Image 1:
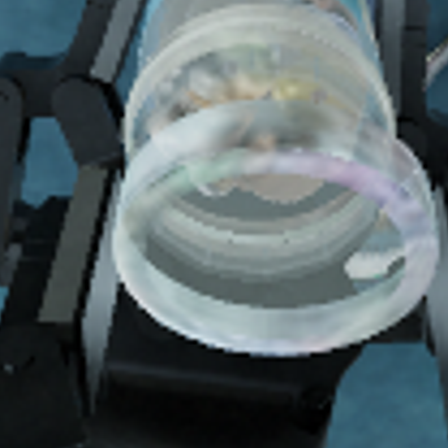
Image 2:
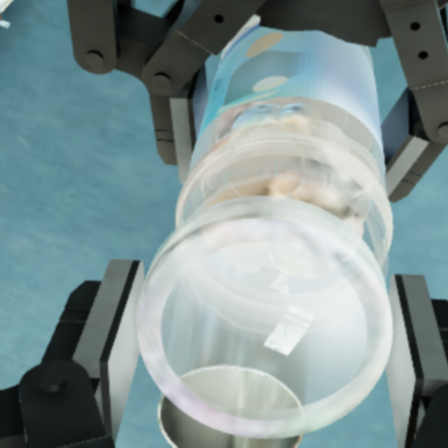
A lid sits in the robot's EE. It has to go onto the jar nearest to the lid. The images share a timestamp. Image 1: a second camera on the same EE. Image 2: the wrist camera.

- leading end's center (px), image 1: (275, 214)
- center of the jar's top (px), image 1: (262, 178)
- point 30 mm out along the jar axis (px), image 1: (263, 287)
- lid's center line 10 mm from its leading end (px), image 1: (274, 259)
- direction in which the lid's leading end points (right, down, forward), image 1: [0.05, -0.65, 0.76]
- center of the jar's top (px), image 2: (277, 261)
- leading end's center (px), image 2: (265, 308)
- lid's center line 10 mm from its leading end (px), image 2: (263, 332)
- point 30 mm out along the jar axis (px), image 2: (270, 347)
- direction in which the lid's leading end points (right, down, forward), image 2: [0.04, -0.36, 0.93]
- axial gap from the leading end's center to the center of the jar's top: 14 mm
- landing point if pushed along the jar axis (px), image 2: (268, 270)
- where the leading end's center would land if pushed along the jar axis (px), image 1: (274, 166)
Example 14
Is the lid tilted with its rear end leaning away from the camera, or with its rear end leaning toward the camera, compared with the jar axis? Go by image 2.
toward
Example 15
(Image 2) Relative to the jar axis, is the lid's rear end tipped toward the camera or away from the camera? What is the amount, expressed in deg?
toward, 10°
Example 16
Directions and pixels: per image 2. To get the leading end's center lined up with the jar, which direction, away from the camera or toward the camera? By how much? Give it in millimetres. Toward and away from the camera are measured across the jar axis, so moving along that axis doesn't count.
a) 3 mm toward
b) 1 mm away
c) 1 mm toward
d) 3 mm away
a
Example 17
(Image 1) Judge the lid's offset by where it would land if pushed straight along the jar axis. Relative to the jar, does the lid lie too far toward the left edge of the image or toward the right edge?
It lies too far toward the right edge.
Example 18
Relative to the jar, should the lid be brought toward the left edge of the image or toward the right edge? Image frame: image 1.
It should be brought toward the left edge.
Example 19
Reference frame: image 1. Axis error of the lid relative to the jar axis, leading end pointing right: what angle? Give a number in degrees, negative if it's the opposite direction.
1
